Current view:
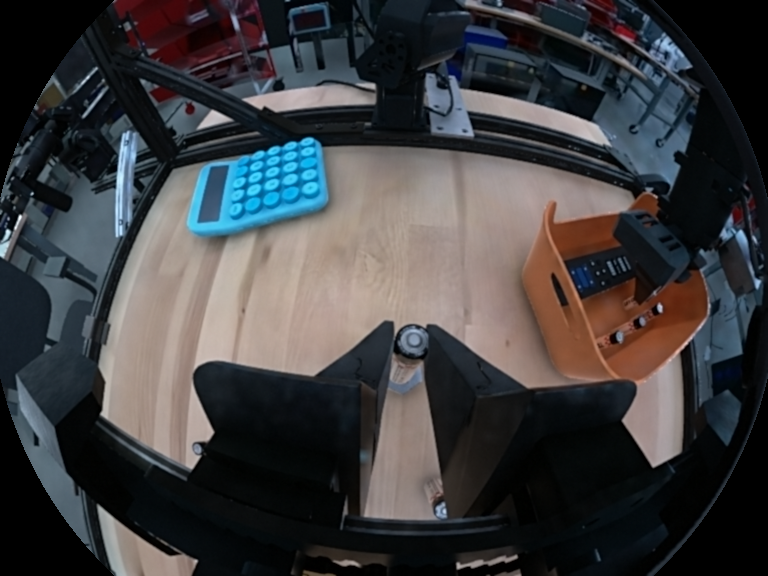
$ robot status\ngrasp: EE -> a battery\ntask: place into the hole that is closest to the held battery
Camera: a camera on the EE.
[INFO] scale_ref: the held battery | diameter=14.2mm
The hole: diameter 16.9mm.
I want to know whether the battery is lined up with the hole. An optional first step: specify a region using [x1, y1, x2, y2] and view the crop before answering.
[360, 320, 460, 420]
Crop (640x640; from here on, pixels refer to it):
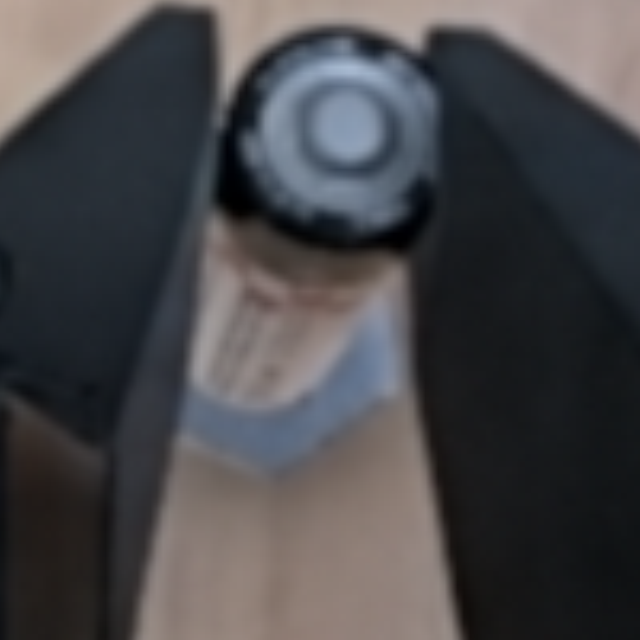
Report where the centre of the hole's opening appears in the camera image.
x=261, y=326
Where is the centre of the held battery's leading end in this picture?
x=254, y=329
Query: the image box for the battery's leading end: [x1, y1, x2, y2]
[170, 249, 337, 411]
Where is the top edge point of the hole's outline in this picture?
x=260, y=242
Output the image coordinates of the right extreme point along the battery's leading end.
x=338, y=329
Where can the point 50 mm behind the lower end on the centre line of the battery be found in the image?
x=347, y=125
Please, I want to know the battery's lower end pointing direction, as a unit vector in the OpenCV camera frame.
[-0.05, 0.52, 0.85]
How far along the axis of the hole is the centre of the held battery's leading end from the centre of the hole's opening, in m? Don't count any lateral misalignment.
Hard to tell when looking along the axis: probably 0.0100 to 0.0280 m. A look from the side would help.
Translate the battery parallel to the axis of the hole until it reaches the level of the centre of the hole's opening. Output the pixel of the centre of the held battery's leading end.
x=245, y=351
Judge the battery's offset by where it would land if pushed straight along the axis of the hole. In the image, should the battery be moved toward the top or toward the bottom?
Top
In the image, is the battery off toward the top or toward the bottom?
Bottom
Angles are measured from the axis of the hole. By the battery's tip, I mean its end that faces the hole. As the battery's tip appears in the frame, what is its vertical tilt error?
Tip tilted down
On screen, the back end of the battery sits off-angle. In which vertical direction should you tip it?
Down
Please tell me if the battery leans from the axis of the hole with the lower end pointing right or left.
left
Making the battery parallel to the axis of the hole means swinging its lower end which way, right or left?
right
